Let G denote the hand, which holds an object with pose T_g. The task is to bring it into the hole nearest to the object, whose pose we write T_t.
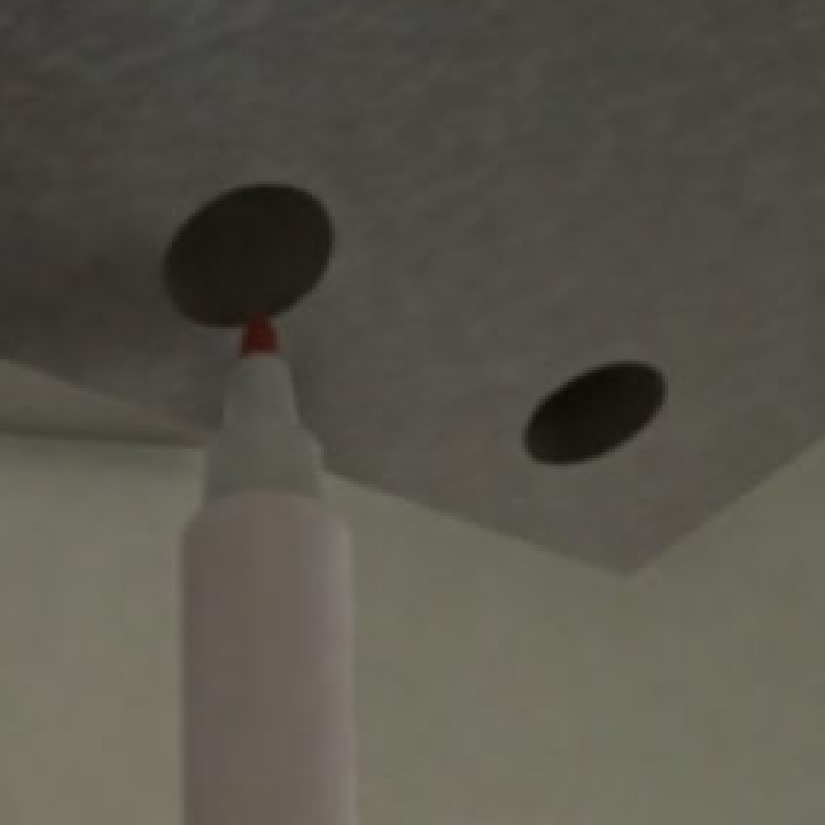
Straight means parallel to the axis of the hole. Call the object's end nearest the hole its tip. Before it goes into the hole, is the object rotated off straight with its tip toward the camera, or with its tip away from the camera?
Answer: It's rotated with its tip away from the camera.

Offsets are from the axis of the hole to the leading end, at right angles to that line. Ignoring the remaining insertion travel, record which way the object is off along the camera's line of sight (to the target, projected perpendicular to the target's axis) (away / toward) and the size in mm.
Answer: Away, 3 mm

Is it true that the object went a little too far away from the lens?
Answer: Yes

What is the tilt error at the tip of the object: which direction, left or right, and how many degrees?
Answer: Right, 11°
